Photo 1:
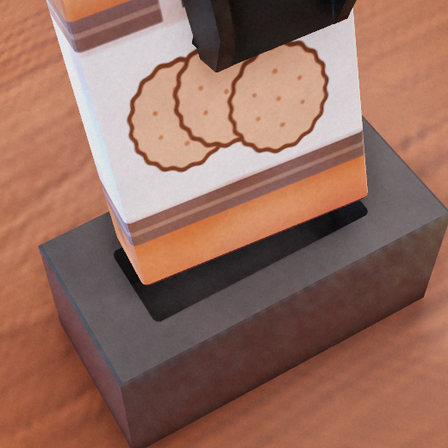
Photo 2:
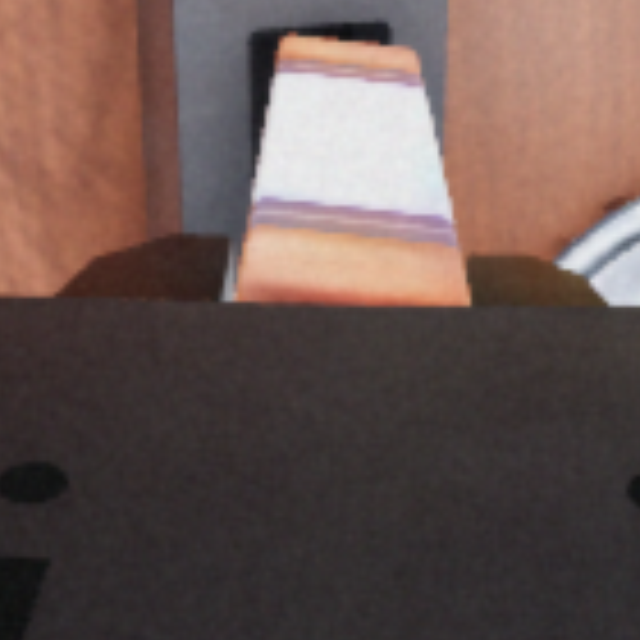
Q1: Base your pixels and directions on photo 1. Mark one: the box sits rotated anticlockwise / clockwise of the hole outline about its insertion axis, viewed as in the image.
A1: clockwise
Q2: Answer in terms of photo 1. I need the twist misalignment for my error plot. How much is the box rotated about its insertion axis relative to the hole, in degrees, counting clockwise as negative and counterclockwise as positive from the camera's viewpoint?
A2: -7°
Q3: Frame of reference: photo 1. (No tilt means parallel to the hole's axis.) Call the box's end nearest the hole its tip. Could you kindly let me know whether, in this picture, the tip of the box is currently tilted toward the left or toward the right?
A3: The tip is tilted toward the right.
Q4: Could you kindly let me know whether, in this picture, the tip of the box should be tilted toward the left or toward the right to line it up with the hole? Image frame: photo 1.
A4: The tip should be tilted toward the left.
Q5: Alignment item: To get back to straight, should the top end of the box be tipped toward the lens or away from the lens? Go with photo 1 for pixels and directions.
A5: The top end should be tipped 14° toward the lens.
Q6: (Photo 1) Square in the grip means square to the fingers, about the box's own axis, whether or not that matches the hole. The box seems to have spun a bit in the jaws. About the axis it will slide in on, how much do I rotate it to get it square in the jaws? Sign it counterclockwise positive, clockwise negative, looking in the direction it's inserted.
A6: 6°
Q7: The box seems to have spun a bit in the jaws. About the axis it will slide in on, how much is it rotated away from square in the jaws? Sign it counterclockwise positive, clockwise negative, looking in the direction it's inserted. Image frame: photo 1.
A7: -6°
